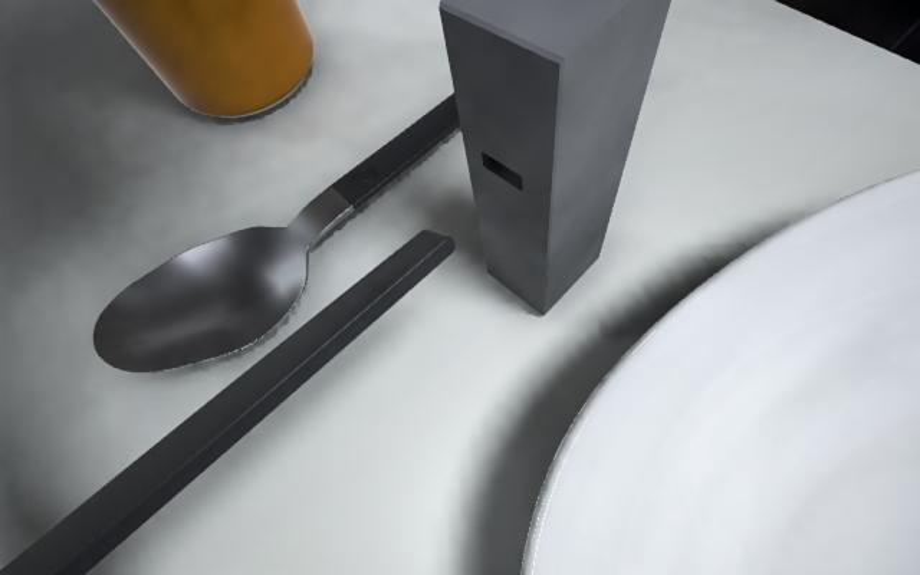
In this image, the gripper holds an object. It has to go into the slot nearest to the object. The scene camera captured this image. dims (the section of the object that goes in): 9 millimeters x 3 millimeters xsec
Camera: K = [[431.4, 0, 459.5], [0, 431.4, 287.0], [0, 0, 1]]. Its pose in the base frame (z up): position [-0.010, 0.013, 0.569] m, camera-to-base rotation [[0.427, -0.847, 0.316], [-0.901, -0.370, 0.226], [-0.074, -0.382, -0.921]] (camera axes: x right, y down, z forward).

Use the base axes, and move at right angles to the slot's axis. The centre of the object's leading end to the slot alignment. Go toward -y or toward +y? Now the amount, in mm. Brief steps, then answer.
Move toward the bottom of the picture ≈ -1.4 mm, along [-0.29, -0.85, -0.44]
Move away from the viewer ≈ 5.1 mm, along [0.14, 0.42, -0.90]
y: -1.4 × -0.85 + 5.1 × 0.42 = 3.3 mm
=> +y, 3.3 mm

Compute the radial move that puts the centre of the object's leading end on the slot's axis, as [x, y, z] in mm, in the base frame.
[1.1, 3.3, -3.9]

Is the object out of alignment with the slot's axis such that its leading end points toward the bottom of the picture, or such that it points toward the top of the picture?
down

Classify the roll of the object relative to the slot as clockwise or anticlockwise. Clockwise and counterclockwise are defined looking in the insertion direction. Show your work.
Across its leading end, its midline runs from (439, 228) to (447, 242)
Matched to the slot, that would run from (442, 230) to (444, 240)
So it's rolled about 30° anticlockwise
=> anticlockwise

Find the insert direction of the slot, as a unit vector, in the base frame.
[0.95, -0.32, 0.00]

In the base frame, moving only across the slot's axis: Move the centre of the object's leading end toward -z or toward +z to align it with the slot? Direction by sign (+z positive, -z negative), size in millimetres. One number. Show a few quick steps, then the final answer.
Move toward the bottom of the picture ≈ -1.4 mm, along [-0.29, -0.85, -0.44]
Move away from the viewer ≈ 5.1 mm, along [0.14, 0.42, -0.90]
z: -1.4 × -0.44 + 5.1 × -0.9 = -4.0 mm
=> -4.0

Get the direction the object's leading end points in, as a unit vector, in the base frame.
[0.93, -0.35, -0.06]

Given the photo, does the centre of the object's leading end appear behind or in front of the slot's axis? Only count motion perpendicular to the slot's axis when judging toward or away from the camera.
in front

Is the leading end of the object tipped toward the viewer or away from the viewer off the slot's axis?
away

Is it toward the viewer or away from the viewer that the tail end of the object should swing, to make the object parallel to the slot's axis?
away

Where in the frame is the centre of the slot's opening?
(501, 171)

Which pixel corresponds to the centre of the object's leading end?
(443, 235)

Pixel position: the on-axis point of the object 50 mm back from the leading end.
(179, 455)

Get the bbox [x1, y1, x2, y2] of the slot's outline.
[481, 150, 522, 192]

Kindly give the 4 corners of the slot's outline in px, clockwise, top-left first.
(481, 150), (522, 176), (522, 192), (483, 166)

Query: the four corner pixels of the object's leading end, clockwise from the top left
(427, 224), (453, 233), (461, 247), (435, 237)

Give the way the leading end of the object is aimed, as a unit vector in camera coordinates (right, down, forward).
[0.72, -0.64, 0.27]

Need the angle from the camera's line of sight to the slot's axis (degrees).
63°

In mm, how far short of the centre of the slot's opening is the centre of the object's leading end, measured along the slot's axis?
18.5 mm

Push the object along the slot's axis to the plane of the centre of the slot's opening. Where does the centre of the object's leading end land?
(516, 168)

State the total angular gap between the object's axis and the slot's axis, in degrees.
4°
